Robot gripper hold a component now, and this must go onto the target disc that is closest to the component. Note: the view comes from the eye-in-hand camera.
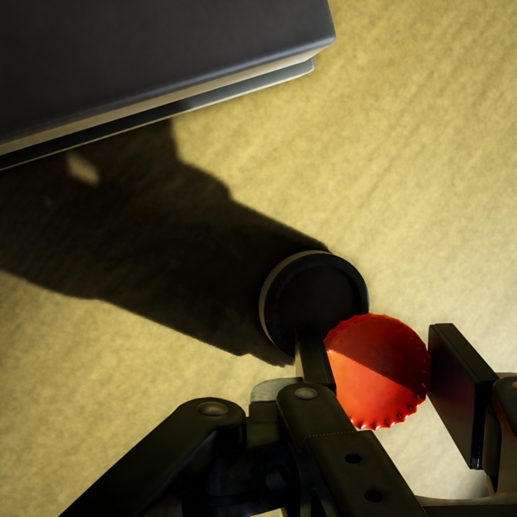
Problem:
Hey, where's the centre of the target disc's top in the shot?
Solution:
[318, 308]
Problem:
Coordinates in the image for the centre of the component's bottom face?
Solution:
[370, 367]
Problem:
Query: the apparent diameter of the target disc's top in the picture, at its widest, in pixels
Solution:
113
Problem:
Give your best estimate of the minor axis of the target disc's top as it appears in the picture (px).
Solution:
103
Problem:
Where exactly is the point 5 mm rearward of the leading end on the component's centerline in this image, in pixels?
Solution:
[373, 373]
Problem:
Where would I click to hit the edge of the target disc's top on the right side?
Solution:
[370, 305]
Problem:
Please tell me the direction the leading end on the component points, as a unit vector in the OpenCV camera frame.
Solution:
[-0.02, -0.13, 0.99]
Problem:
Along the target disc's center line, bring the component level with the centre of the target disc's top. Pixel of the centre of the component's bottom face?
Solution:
[358, 358]
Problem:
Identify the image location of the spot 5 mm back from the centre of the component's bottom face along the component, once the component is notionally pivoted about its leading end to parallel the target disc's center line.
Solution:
[377, 373]
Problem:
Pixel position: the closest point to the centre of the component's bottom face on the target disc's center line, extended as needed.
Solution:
[328, 316]
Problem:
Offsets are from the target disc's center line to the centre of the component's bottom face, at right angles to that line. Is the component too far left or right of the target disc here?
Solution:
right
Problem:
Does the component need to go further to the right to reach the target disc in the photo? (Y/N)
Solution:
N
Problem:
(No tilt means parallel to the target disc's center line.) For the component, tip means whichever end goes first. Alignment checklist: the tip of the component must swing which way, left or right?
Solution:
left
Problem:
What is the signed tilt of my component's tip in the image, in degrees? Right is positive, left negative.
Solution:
13°
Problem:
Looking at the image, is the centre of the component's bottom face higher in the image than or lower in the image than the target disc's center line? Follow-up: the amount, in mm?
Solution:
15.8 mm lower
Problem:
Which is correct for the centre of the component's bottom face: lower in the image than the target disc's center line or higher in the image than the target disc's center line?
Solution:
Lower
